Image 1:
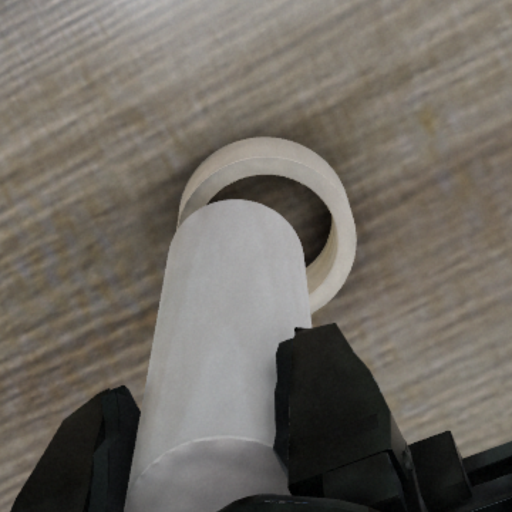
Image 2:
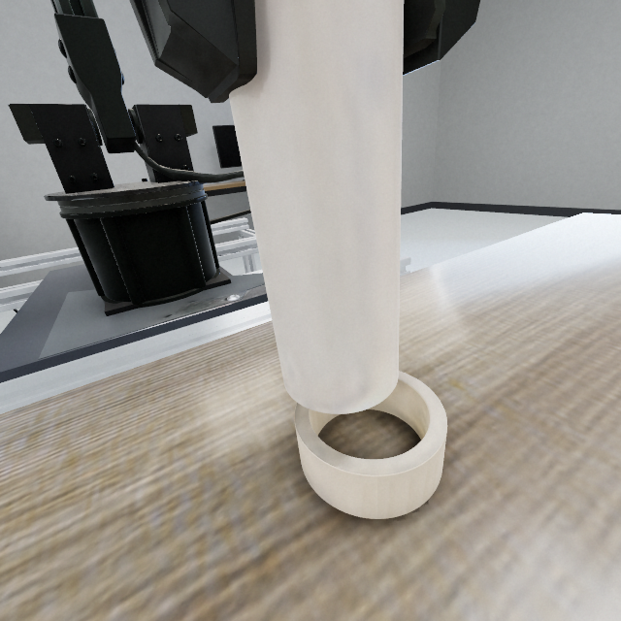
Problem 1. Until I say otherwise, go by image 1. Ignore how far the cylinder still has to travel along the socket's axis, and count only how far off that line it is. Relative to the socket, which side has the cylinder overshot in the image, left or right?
Left

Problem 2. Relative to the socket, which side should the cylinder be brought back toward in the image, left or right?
Right

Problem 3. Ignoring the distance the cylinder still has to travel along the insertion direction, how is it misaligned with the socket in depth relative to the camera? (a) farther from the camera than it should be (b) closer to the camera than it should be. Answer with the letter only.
b

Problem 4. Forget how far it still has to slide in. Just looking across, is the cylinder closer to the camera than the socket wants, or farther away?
closer

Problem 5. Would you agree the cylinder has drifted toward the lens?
Yes
